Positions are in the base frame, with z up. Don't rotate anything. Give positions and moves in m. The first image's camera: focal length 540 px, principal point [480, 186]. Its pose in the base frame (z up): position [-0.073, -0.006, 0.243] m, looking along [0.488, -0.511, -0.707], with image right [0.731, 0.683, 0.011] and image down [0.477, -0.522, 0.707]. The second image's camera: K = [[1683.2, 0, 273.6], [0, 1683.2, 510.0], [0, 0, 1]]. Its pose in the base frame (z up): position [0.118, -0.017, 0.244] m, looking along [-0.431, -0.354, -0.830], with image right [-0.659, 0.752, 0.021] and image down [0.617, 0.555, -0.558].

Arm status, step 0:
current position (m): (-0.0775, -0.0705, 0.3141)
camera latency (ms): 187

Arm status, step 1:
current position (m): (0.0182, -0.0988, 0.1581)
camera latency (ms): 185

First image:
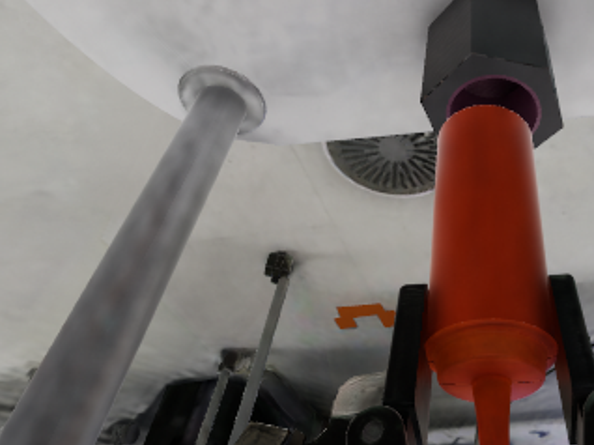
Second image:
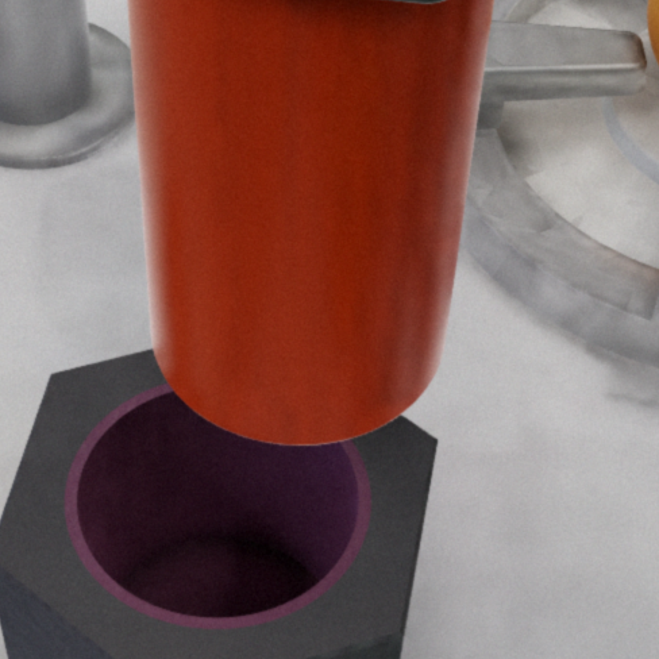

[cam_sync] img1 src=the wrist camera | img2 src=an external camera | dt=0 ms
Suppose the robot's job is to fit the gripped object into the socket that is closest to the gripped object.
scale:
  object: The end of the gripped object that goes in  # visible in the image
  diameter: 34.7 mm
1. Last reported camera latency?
185 ms
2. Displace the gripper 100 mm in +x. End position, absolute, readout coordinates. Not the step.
(0.1182, -0.0988, 0.1581)
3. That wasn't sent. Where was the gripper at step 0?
(-0.0775, -0.0705, 0.3141)
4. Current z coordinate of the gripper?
0.1581
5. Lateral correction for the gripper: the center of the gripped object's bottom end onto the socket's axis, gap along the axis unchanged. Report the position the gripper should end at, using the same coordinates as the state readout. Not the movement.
(0.0278, -0.1030, 0.1581)
